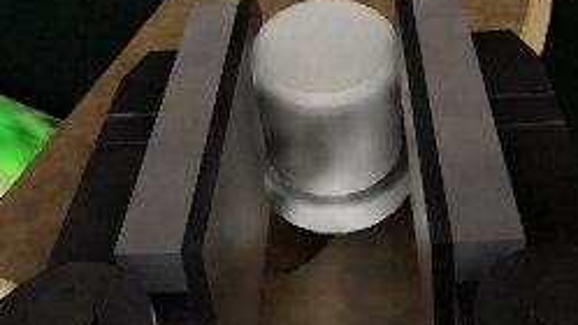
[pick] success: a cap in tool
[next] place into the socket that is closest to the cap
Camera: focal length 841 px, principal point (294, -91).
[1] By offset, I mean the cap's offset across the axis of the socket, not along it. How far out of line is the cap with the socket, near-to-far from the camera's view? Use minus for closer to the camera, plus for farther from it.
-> +1.0 mm

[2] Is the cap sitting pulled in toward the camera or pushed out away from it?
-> Pushed out away from the camera, 1.0 mm.

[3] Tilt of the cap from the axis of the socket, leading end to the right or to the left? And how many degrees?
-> right, 1°

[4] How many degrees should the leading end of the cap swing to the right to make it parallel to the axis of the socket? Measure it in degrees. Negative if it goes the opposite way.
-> -1

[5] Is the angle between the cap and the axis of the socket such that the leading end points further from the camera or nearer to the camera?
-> further

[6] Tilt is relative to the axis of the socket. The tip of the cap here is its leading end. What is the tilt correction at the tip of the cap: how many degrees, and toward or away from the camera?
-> 3° toward the camera

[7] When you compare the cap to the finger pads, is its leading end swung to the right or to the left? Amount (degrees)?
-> left, 1°
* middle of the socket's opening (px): (257, 202)
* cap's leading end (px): (335, 163)
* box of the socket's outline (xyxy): [171, 137, 342, 280]
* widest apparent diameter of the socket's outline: 173 px
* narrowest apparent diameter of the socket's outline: 140 px
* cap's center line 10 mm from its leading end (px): (330, 104)
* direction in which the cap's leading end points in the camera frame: [0.09, 0.81, 0.58]
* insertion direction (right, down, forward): [0.08, 0.85, 0.53]
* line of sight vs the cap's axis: 38°
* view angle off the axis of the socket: 39°
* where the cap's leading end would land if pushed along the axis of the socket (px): (337, 185)
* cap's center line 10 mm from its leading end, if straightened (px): (330, 100)
